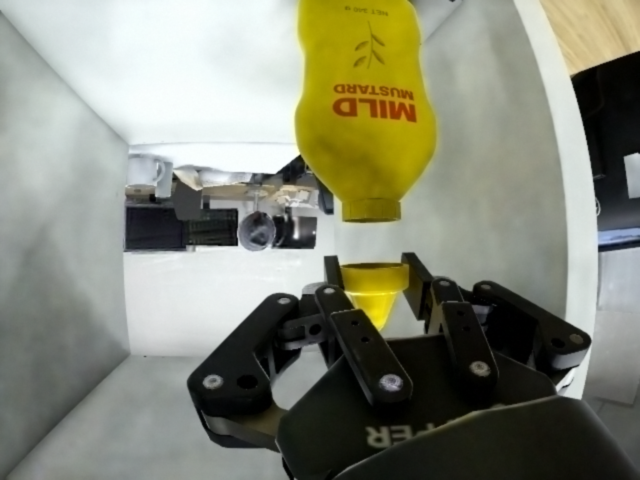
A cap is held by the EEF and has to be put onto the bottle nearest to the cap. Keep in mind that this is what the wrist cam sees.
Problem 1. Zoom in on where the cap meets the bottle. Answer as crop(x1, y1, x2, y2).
crop(280, 190, 440, 350)
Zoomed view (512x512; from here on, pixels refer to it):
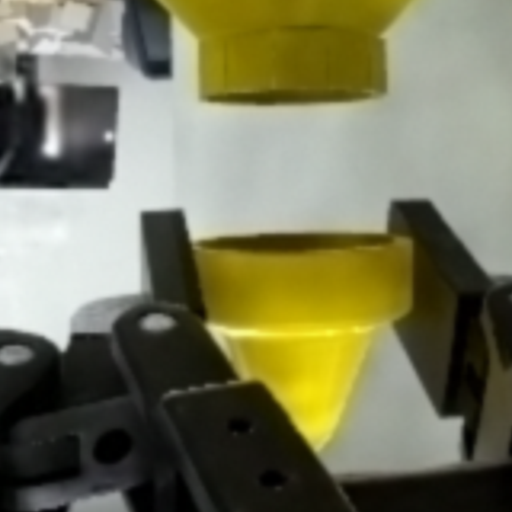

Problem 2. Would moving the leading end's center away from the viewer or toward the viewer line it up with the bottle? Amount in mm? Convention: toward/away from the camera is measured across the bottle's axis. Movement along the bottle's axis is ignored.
Hard to tell from this view: probably between 16.0 mm toward and 9.0 mm away. I'd look again from closer, or from another side.

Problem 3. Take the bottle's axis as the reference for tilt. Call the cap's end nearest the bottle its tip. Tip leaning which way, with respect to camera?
Toward the camera.

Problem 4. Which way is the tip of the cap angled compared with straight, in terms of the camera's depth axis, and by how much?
Toward the camera, 1.8°
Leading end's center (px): [295, 241]
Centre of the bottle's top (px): [292, 97]
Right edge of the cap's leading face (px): [412, 238]
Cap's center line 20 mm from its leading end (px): [297, 361]
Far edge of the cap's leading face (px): [295, 232]
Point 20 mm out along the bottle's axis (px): [294, 215]
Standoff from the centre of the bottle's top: 24.0 mm
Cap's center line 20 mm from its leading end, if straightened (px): [296, 362]
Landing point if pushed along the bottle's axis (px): [292, 94]
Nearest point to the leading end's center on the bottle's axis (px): [295, 239]
